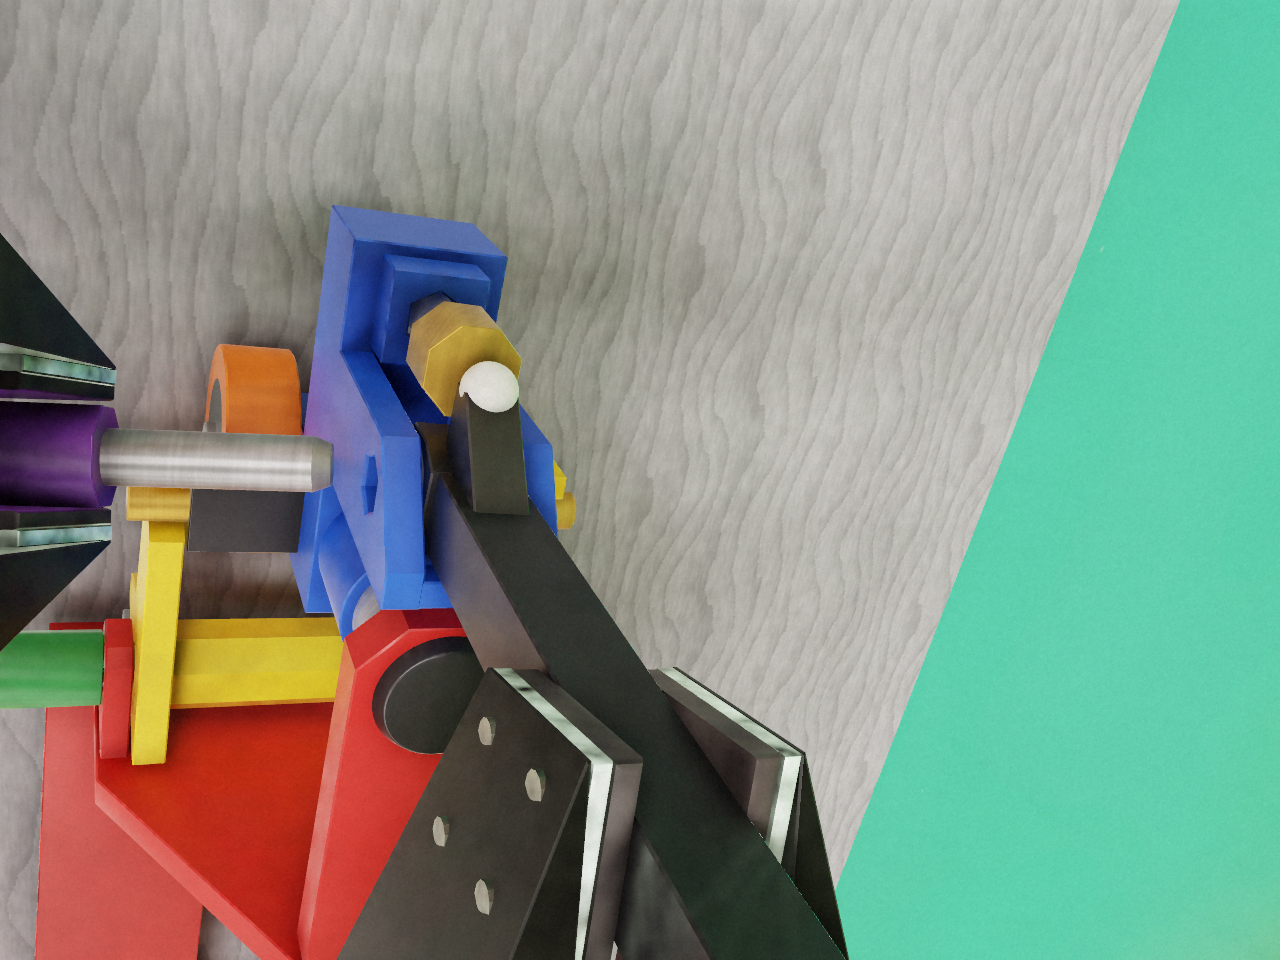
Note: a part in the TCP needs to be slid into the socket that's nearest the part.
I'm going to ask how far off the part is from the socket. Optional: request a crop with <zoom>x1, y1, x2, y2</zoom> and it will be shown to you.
<zoom>80, 230, 500, 650</zoom>
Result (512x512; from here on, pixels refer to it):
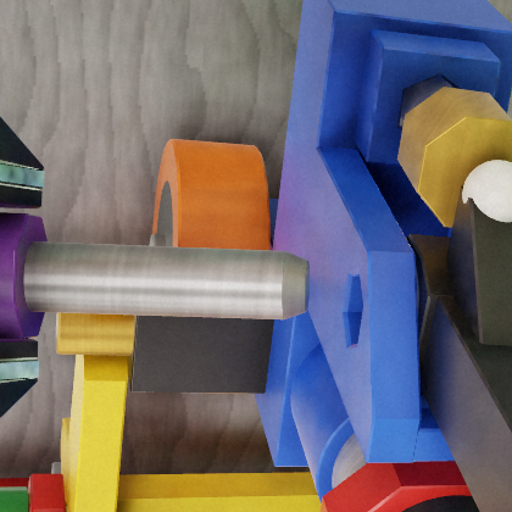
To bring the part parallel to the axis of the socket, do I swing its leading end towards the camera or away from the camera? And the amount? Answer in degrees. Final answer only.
16° away
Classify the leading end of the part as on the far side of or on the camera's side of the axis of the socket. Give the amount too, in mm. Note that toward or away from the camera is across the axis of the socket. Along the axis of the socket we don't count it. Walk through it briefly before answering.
Leading end at [307, 286], socket at [353, 309]
Gap along the axis ≈ 6.0 mm
Pushed straight in, it lands at [359, 288]
Its miss has a component of 4.7 px towards the camera
Scale that way ≈ 1.89 px/mm
Offset = 4.7 / 1.89 = 2.5 mm
So: 2.5 mm to the camera's side
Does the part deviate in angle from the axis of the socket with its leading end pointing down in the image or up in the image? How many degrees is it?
1° up
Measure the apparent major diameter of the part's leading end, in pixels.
61
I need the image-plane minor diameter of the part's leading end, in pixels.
5
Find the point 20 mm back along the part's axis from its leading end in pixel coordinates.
[128, 279]
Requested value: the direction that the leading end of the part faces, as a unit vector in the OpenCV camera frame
[0.99, 0.03, 0.17]
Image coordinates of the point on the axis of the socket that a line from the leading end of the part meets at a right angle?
[302, 306]
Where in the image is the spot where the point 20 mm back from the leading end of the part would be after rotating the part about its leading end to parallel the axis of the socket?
[125, 277]
